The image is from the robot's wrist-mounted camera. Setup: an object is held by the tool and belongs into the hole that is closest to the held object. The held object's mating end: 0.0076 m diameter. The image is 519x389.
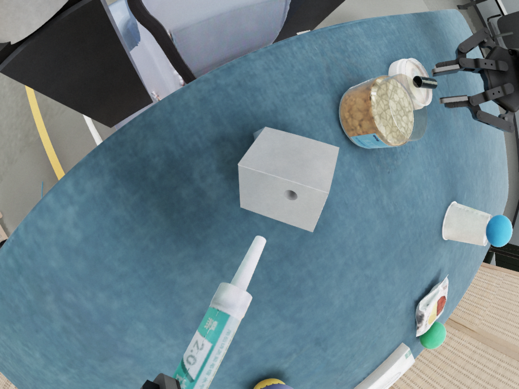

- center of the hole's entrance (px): [290, 195]
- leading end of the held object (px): [260, 239]
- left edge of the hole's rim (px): [284, 192]
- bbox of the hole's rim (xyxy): [283, 190, 297, 200]
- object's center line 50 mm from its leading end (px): [217, 329]
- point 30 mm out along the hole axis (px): [272, 236]
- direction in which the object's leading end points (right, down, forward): [0.37, -0.69, 0.62]
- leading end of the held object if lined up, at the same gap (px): [271, 239]
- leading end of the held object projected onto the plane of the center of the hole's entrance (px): [281, 195]
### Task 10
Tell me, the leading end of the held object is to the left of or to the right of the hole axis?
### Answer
left
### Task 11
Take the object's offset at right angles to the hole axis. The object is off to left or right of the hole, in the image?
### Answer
Left
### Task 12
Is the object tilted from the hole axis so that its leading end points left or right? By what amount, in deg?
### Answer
0 degrees
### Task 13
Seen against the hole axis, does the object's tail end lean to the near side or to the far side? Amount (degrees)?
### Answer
near side, 1 degree
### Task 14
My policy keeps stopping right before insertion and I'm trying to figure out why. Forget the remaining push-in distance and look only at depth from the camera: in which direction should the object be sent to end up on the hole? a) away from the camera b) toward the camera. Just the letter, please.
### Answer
b
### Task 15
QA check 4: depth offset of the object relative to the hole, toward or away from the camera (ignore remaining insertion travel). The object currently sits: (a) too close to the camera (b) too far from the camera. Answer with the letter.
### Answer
b
